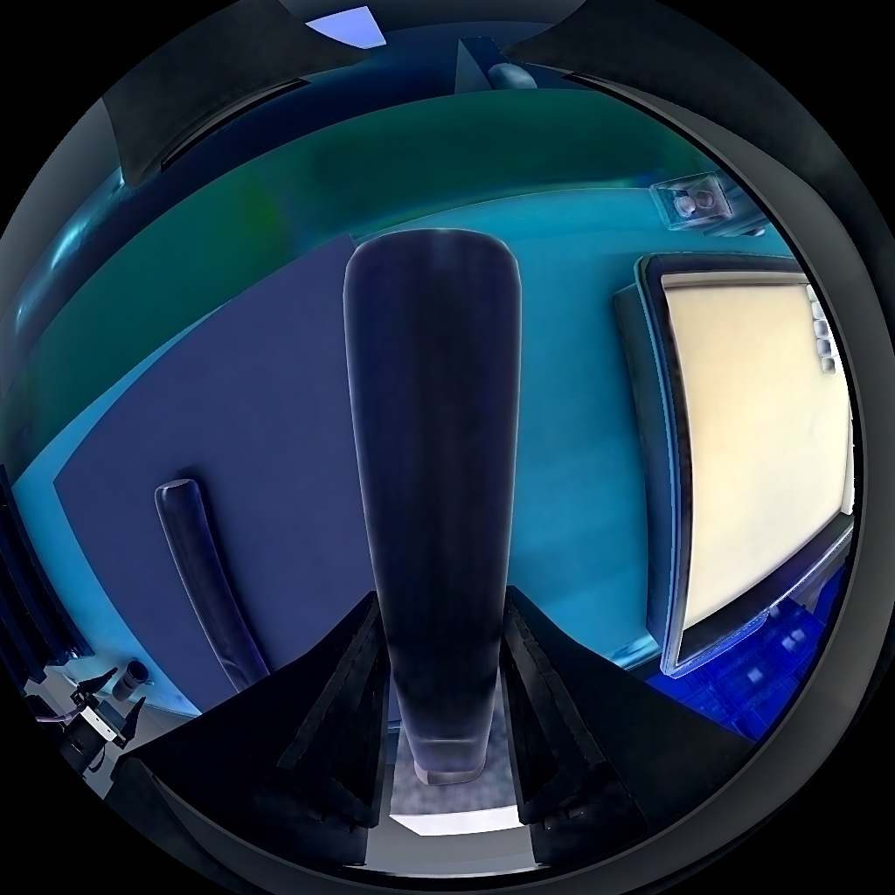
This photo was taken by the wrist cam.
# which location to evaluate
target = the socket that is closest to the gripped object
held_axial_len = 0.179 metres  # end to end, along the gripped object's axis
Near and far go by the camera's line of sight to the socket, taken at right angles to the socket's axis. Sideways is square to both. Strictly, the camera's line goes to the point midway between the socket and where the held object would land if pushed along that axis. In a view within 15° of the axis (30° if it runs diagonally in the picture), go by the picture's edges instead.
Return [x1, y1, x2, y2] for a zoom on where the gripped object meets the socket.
[300, 560, 560, 820]
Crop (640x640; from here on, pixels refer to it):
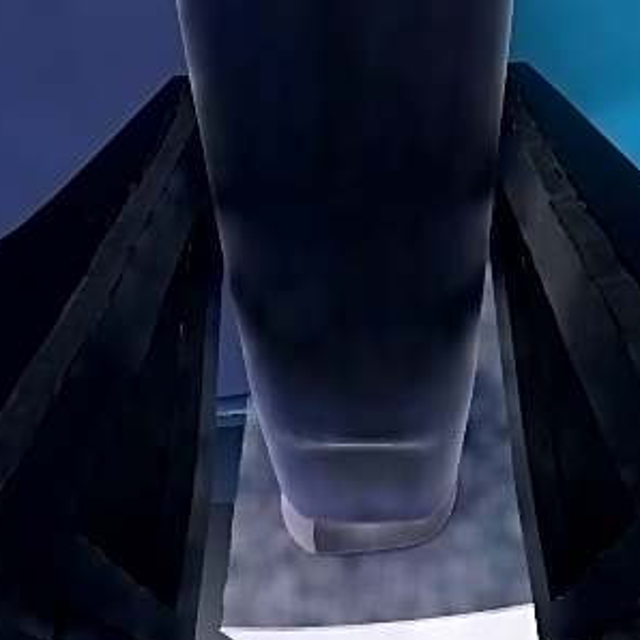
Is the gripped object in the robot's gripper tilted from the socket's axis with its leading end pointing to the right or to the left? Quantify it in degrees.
left, 10 degrees
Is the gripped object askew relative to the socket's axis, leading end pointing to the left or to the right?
left
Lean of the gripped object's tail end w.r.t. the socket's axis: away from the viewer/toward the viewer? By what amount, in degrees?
toward, 13 degrees
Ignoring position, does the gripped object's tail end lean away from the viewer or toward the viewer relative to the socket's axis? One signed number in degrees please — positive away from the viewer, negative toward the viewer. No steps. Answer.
-13
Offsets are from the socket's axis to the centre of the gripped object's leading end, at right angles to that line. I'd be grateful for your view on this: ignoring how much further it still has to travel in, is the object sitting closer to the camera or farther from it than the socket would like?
farther
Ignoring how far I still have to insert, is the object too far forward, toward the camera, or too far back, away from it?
It's too far back.
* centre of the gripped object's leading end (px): [366, 460]
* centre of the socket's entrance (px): [367, 487]
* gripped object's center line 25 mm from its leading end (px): [364, 409]
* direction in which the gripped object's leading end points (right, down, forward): [0.02, 0.95, 0.31]
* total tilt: 16 degrees
